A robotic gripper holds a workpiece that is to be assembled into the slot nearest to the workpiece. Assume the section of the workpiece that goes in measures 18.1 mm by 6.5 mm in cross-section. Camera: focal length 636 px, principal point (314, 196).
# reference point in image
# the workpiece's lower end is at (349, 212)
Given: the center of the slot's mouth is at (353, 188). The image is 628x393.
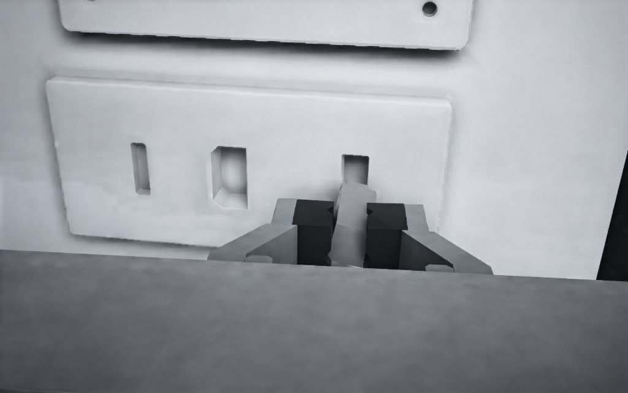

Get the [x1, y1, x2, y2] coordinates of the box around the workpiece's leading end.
[330, 179, 369, 244]
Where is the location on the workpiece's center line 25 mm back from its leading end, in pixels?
(348, 245)
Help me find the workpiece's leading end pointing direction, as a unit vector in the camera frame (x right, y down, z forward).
[0.06, -0.30, 0.95]
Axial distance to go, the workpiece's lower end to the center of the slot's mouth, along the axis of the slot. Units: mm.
6.9 mm
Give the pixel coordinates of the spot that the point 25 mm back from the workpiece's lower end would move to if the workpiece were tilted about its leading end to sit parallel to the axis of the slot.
(340, 257)
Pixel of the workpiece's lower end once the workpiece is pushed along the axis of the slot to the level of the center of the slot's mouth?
(351, 202)
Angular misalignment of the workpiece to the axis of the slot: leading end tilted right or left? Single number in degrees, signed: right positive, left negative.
-3
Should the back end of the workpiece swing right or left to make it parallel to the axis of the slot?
left
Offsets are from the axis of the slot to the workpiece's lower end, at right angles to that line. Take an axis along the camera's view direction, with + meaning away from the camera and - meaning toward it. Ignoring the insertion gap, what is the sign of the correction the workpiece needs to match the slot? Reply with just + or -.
-
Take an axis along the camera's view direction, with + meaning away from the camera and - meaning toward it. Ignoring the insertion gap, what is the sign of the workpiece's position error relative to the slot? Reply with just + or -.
+
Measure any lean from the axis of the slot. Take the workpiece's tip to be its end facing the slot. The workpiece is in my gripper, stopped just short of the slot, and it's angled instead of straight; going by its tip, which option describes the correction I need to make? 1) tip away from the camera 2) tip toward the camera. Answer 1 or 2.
2
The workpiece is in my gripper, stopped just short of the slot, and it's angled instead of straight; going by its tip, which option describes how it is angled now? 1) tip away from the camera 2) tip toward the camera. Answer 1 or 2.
1
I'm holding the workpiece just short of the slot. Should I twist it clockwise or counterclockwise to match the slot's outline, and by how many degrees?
Counterclockwise, 12 degrees.
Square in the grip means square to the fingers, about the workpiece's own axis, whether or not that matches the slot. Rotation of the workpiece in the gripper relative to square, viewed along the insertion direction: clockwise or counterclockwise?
Clockwise
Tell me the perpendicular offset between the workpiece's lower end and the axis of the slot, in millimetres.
4.4 mm
